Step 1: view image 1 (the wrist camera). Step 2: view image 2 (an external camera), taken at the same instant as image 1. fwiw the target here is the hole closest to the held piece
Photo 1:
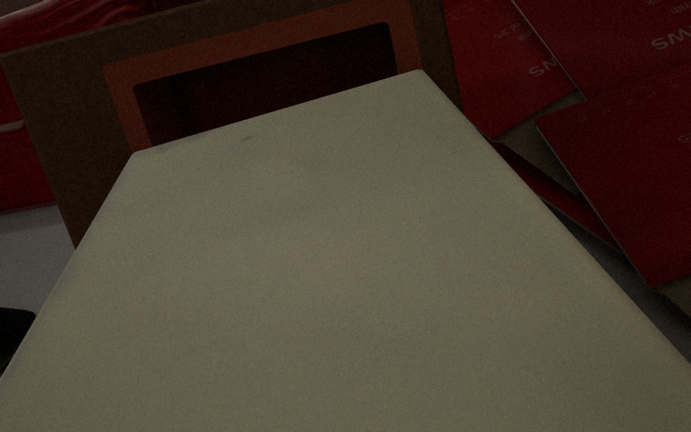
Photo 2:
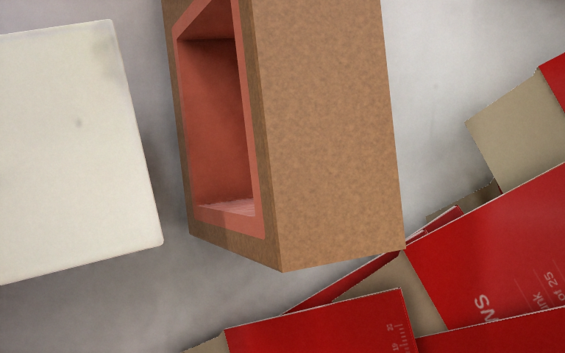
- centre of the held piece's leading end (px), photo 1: (321, 252)
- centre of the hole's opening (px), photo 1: (295, 190)
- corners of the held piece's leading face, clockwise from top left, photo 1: (130, 151), (422, 66), (483, 336), (238, 405)
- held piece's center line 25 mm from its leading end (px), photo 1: (328, 298)
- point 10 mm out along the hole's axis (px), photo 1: (292, 200)
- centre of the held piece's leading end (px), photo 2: (136, 140)
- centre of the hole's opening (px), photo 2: (209, 113)
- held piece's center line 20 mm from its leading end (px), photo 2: (84, 151)
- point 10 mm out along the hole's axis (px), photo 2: (184, 115)
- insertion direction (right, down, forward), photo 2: [0.92, -0.12, 0.37]
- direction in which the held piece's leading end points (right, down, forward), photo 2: [0.94, -0.22, 0.26]
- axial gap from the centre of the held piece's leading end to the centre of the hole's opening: 27.8 mm
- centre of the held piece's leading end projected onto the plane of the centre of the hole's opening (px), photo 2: (204, 134)
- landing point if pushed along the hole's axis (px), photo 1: (327, 218)
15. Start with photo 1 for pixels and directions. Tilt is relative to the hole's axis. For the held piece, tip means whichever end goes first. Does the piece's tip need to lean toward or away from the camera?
It needs to lean away from the camera.
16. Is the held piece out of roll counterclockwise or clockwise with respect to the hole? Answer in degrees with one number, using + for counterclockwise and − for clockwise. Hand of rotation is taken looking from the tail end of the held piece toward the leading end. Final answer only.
2
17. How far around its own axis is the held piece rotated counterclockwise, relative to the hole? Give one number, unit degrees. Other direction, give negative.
2
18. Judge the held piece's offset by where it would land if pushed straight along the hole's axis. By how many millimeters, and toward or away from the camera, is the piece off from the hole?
6.2 mm away from the camera.
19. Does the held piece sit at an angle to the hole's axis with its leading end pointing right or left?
left
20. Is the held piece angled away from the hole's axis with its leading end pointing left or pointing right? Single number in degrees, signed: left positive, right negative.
8
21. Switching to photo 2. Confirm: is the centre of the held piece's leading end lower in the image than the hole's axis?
yes
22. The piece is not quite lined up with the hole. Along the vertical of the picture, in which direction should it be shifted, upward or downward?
Upward
